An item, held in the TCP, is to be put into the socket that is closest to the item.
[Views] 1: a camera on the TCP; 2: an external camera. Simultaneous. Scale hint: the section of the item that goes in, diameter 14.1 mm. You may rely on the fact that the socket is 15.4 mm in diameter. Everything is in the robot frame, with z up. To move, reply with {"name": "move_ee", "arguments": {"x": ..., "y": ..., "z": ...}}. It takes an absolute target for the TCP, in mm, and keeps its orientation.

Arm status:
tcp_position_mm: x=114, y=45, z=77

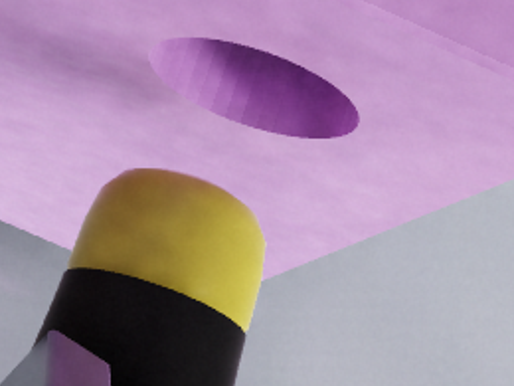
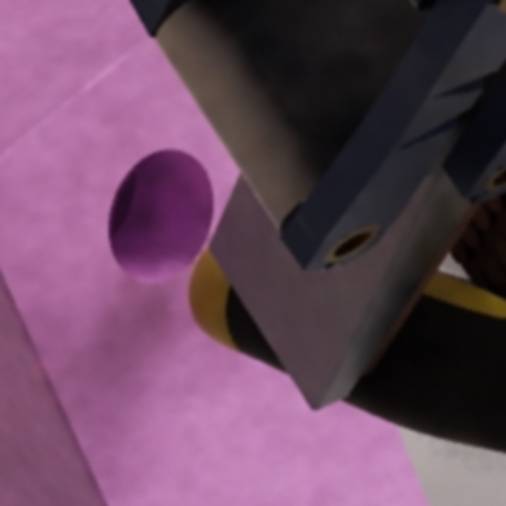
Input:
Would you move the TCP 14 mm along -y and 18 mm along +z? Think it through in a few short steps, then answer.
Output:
Now at x=114, y=45, z=77
Move by x=0, y=-14, z=18
x: 114 + 0 = 114
y: 45 - 14 = 31
z: 77 + 18 = 95
=> {"name": "move_ee", "arguments": {"x": 114, "y": 31, "z": 95}}
